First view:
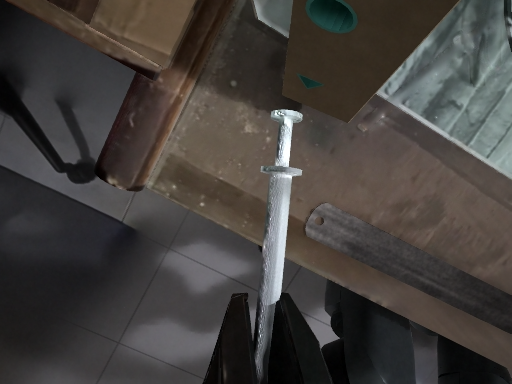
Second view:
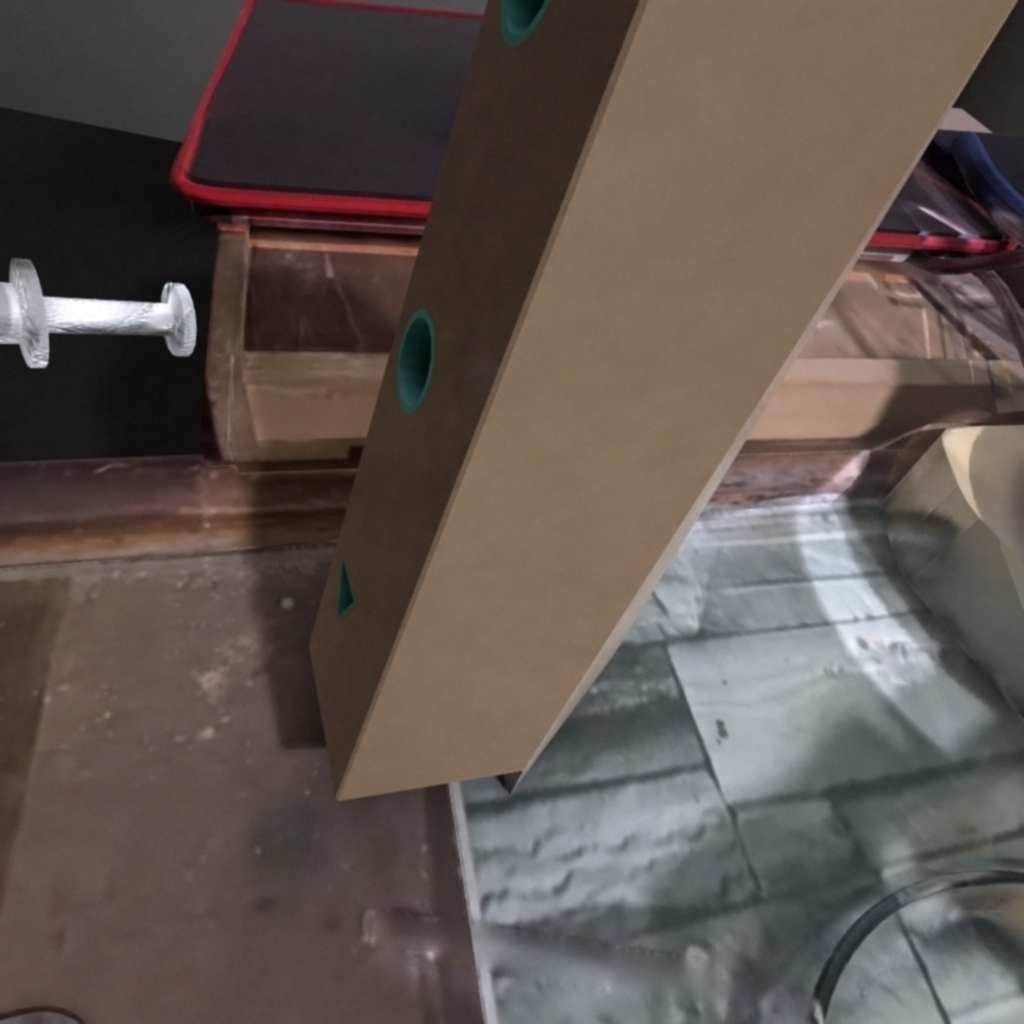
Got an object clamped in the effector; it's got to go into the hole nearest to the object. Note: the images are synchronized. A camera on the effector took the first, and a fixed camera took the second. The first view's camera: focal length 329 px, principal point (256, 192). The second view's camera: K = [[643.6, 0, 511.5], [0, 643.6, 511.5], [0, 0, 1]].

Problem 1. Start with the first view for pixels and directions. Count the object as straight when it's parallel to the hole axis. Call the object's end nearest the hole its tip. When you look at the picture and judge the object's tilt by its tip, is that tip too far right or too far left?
The tip is too far left.
